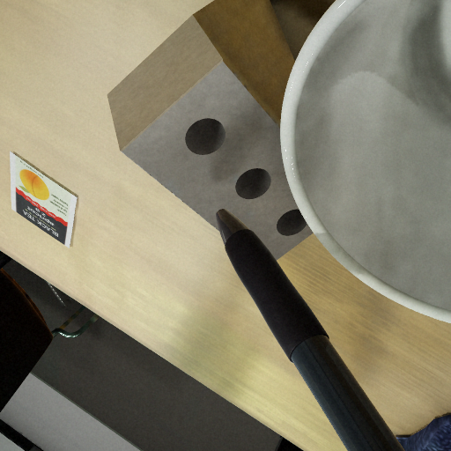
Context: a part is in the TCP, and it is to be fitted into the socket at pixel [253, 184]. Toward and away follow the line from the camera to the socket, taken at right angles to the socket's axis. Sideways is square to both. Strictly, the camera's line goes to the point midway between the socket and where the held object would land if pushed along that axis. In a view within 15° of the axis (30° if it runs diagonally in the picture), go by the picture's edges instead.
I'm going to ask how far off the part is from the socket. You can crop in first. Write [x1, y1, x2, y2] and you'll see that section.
[80, 110, 300, 330]
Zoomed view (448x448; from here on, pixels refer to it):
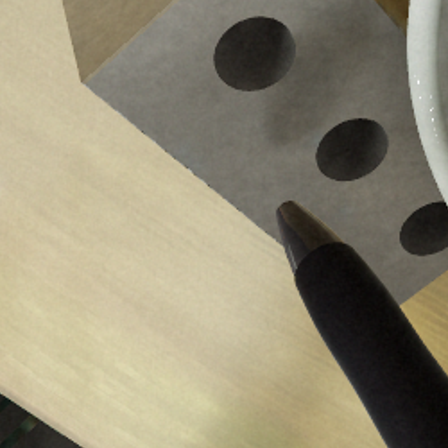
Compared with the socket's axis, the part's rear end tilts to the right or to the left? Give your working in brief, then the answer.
Leading end at (287, 209)
30 mm back along its center line: (376, 348)
If it were straight, that would be at (349, 352)
The difference has a component of 25.8 px to the right
At about 7.73 px/mm, that's 25.8 / 7.73 = 3.3 mm
Its rear end leans asin(3.3 / 30) = 6° that way, so its leading end points to the left
Answer: right
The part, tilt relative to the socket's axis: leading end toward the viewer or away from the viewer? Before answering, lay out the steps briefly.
Leading end at (287, 209)
30 mm back along its center line: (376, 348)
If it were straight, that would be at (349, 352)
The difference has a component of 9.4 px away from the viewer
At about 4.97 px/mm, that's 9.4 / 4.97 = 1.9 mm
Its rear end leans asin(1.9 / 30) = 4° that way, so its leading end points toward the viewer
Answer: toward
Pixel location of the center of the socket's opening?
(352, 150)
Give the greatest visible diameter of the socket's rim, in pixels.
76
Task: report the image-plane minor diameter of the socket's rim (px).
58
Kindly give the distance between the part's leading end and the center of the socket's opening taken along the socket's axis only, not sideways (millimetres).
10.1
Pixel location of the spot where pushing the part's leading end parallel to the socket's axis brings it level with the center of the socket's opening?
(270, 170)
